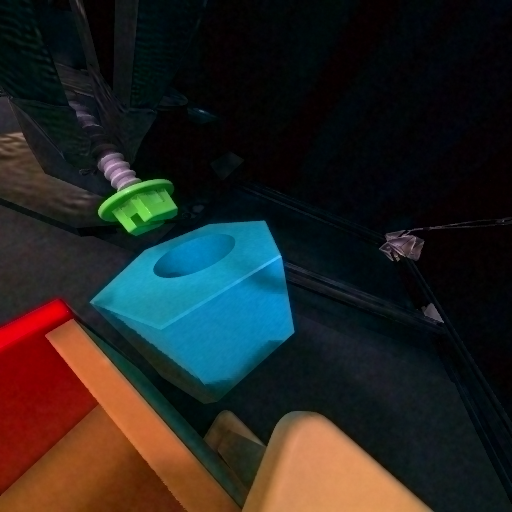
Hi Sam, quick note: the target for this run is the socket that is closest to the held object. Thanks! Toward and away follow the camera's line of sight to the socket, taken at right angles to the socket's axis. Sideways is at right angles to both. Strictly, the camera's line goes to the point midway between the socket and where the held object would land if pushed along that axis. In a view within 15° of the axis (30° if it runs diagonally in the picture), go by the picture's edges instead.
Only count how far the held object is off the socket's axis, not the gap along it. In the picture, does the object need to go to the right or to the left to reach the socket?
It needs to go to the right.
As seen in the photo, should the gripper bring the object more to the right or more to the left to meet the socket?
It should bring it more to the right.
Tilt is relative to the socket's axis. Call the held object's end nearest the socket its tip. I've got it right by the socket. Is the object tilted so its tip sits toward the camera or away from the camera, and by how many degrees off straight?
Tip toward the camera, 20.1°
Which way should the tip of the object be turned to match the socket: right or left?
Left
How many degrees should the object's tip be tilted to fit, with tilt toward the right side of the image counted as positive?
-9.3°
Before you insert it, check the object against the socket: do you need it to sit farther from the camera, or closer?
Closer
